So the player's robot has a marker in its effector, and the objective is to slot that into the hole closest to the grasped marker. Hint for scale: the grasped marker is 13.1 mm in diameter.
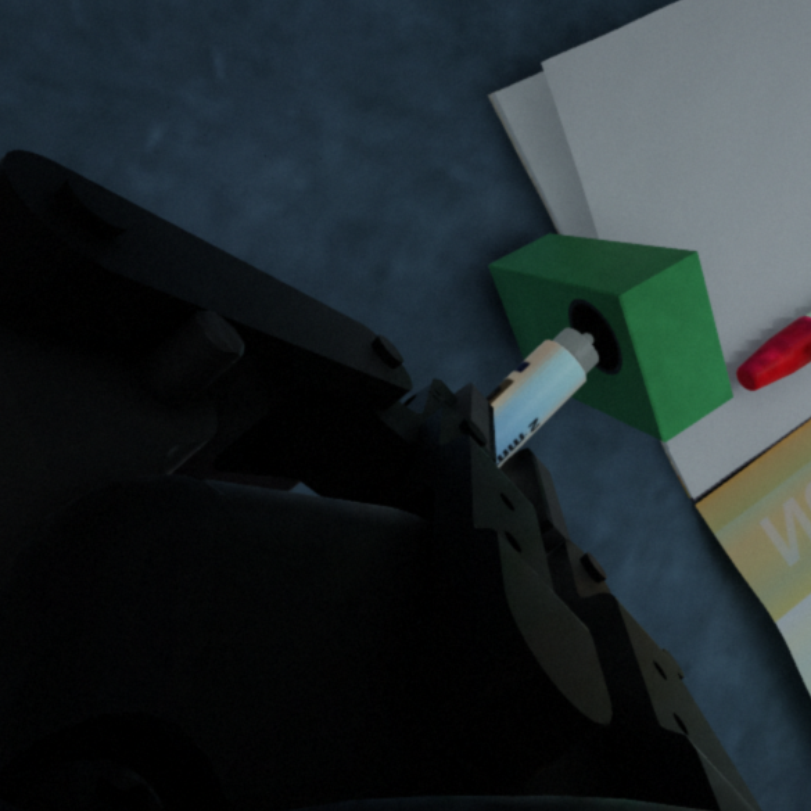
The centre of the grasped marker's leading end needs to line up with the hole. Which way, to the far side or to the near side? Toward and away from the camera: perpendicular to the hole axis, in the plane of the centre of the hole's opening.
far side
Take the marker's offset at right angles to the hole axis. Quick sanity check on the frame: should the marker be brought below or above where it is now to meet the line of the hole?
Below
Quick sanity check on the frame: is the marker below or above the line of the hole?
Above
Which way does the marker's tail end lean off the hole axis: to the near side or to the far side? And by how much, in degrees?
3° to the far side
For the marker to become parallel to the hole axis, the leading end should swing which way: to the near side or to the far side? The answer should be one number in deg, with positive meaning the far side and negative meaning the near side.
+3
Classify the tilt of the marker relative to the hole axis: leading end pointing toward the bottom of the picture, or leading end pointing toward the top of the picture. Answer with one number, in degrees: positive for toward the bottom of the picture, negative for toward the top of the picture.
-13
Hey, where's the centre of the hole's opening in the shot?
(594, 337)
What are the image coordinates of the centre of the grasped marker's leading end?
(591, 335)
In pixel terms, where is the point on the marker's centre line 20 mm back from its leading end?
(531, 394)
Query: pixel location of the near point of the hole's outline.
(609, 328)
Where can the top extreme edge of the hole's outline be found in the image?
(575, 305)
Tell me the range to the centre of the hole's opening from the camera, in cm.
17.5 cm
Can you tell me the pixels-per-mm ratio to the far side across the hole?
1.8
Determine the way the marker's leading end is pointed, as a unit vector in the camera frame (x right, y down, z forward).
[0.70, -0.67, 0.25]
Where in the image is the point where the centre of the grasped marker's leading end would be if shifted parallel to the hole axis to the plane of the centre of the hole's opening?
(605, 327)
